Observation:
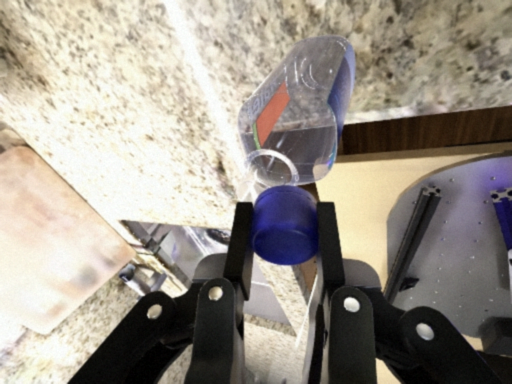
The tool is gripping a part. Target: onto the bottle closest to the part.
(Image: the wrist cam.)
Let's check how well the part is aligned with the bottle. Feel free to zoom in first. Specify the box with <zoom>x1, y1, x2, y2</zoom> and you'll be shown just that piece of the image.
<zoom>190, 120, 400, 330</zoom>
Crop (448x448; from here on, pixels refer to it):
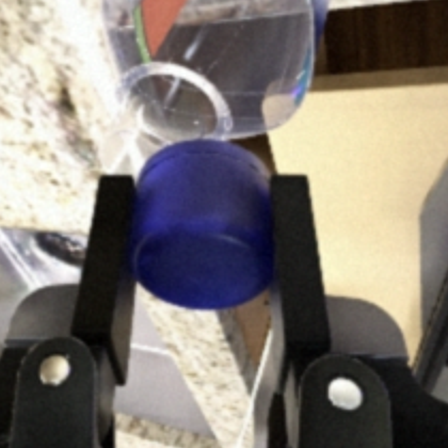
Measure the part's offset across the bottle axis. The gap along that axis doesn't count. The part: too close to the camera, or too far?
Too close
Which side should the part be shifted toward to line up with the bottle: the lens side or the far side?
the far side
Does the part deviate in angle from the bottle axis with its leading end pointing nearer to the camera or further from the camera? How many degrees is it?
8° further
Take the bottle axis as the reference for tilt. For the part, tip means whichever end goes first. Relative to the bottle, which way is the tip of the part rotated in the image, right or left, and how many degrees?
Left, 13 degrees
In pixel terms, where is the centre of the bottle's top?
(145, 164)
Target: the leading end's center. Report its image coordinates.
(203, 189)
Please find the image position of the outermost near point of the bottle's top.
(157, 131)
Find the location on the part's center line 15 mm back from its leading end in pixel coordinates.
(202, 241)
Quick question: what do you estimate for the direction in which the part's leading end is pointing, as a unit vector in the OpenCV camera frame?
[0.10, -0.67, 0.73]
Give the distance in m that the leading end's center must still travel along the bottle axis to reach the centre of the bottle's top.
0.005 m
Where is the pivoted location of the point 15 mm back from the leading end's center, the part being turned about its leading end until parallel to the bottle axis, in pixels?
(184, 241)
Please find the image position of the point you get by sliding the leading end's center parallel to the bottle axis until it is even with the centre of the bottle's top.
(209, 174)
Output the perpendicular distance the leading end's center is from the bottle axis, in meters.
0.016
